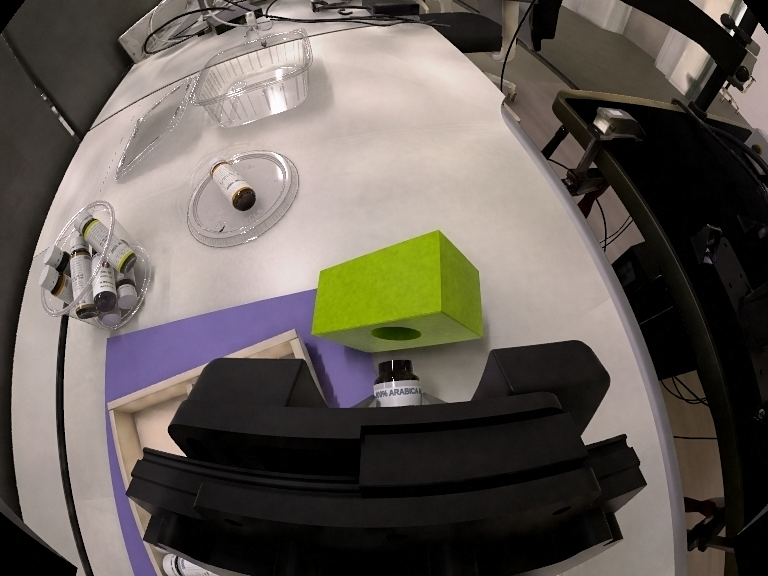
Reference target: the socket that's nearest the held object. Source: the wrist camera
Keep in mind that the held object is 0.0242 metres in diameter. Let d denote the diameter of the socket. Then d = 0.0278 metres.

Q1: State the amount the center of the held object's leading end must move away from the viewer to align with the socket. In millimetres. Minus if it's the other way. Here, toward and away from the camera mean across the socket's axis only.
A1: 2.2
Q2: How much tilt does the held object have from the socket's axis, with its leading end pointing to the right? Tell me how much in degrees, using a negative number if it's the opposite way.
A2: -8
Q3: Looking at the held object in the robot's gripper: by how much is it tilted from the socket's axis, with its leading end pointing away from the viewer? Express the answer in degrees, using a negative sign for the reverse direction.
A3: 1
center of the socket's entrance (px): (396, 334)
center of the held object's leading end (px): (395, 363)
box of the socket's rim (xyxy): [370, 326, 421, 340]
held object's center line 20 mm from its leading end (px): (398, 401)
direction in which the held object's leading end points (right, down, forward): [-0.08, -0.90, 0.42]
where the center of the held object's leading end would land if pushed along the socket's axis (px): (396, 333)
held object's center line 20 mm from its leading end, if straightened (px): (393, 401)
